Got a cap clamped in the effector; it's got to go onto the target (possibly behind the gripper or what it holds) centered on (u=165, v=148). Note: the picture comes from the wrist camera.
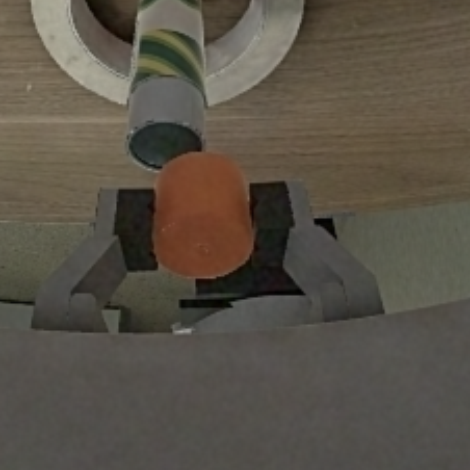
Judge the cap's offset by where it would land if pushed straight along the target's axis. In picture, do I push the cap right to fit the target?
No

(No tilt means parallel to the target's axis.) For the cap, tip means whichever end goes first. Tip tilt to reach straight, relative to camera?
11.5° toward the camera.

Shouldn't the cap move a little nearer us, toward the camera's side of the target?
Yes

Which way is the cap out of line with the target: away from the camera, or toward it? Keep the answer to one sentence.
It is out of line away from the camera.
